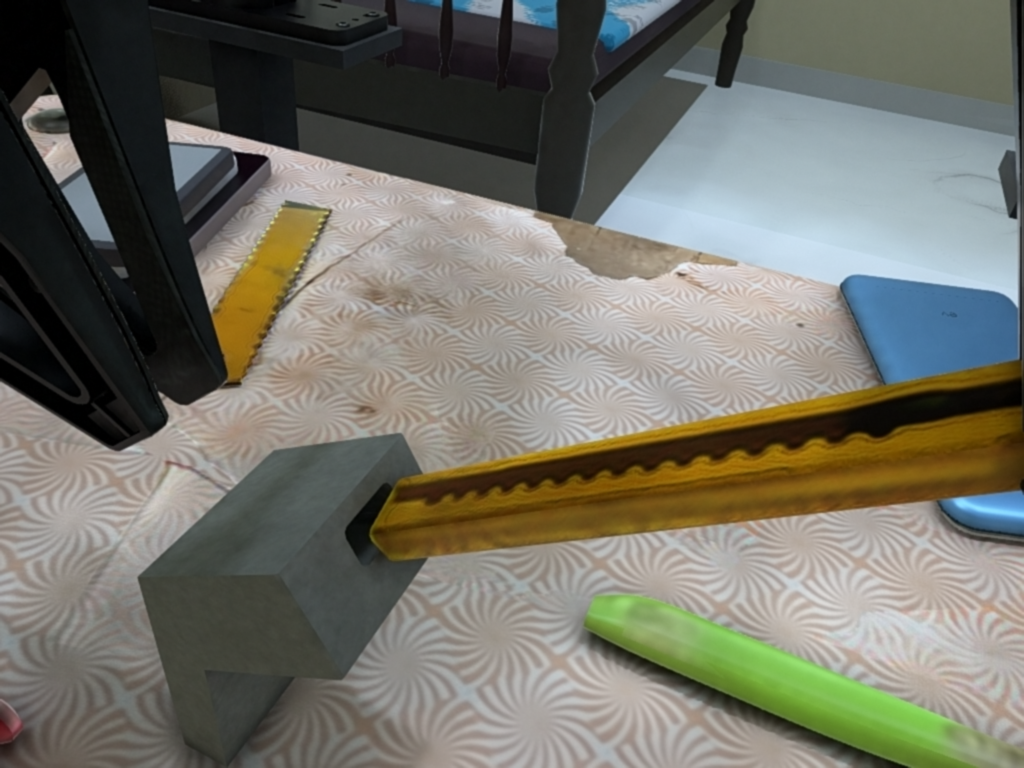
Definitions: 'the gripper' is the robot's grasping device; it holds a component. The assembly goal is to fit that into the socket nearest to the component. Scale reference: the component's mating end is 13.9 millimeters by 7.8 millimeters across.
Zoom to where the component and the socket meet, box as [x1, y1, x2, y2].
[260, 380, 630, 750]
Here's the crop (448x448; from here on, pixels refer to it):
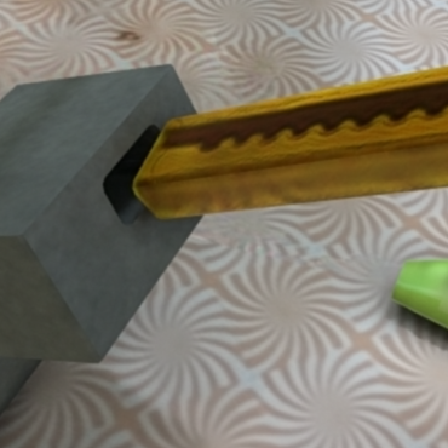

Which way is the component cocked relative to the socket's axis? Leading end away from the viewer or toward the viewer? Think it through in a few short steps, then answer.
Leading end at (161, 168)
30 mm back along its center line: (327, 143)
If it were straight, that would be at (337, 157)
The difference has a component of 8.2 px toward the viewer
At about 4.0 px/mm, that's 8.2 / 4.0 = 2.0 mm
Its back end leans asin(2.0 / 30) = 4° that way, so its leading end points away from the viewer
=> away

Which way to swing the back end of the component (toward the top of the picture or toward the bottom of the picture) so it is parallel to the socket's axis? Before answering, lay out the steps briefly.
Leading end at (161, 168)
30 mm back along its center line: (327, 143)
If it were straight, that would be at (337, 157)
The difference has a component of 14.6 px toward the top of the picture
At about 7.81 px/mm, that's 14.6 / 7.81 = 1.9 mm
Its back end leans asin(1.9 / 30) = 4° that way, so its leading end points toward the bottom of the picture
=> down

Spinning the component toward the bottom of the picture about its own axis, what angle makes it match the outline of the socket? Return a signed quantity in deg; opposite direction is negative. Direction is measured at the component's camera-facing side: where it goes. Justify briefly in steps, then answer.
Across its leading end, its midline runs from (145, 151) to (177, 186)
Matched to the socket, that would run from (148, 147) to (174, 189)
So it's rolled about 10° toward the bottom of the picture
=> -10

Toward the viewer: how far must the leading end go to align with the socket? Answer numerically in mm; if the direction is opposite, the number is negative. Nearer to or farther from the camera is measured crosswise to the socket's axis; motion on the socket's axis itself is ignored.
2.9

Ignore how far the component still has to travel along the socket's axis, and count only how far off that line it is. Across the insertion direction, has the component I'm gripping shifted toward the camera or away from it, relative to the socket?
It has shifted away from the camera.

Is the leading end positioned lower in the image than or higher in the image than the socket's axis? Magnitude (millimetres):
higher, 0.5 mm

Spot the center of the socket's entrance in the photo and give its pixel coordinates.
(140, 174)

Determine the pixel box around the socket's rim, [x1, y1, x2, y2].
[99, 119, 178, 231]

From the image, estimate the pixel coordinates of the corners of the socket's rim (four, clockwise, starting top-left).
(153, 119), (178, 165), (126, 231), (99, 183)

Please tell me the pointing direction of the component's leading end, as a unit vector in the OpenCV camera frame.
[-0.79, 0.20, 0.57]

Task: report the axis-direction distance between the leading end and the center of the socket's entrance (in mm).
1.5 mm

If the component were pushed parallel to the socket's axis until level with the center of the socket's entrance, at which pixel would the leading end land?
(153, 169)
